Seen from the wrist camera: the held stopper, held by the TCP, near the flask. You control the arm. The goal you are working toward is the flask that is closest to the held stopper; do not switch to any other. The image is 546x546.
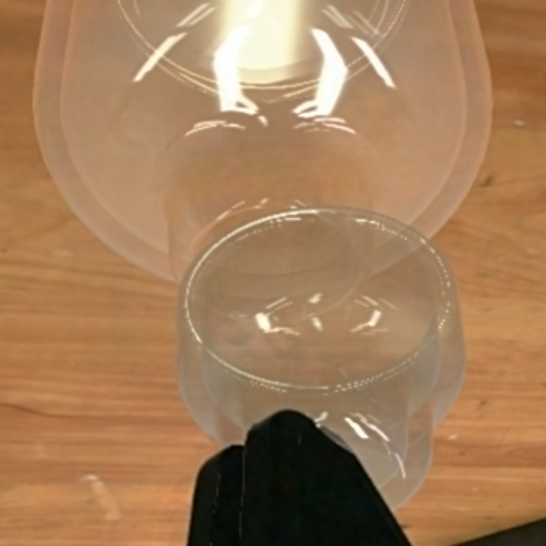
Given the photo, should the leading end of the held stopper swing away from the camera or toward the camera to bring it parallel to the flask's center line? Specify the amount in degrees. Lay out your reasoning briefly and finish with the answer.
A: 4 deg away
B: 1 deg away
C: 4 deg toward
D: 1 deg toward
If it were straight, the held stopper would be seen about 51° from end-on
It's seen about 47° from end-on
Its tail end leans 51 - 47 = 4° toward the camera, so its leading end points away from the camera
So: C

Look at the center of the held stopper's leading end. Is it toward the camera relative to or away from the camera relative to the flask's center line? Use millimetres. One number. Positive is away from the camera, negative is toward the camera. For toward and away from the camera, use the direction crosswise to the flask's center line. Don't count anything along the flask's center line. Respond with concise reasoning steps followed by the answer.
Leading end at (318, 305), flask at (272, 266)
Gap along the axis ≈ 14.5 mm
Pushed straight on, it lands at (313, 227)
Its miss has a component of 37.0 px toward the camera
Scale that way ≈ 4.54 px/mm
Offset = 37.0 / 4.54 = 8.1 mm
So: -8.1
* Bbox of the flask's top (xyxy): [173, 197, 370, 327]
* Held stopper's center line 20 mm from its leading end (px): (325, 419)
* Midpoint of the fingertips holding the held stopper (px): (331, 497)
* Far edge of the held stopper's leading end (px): (321, 393)
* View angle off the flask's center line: 49 deg
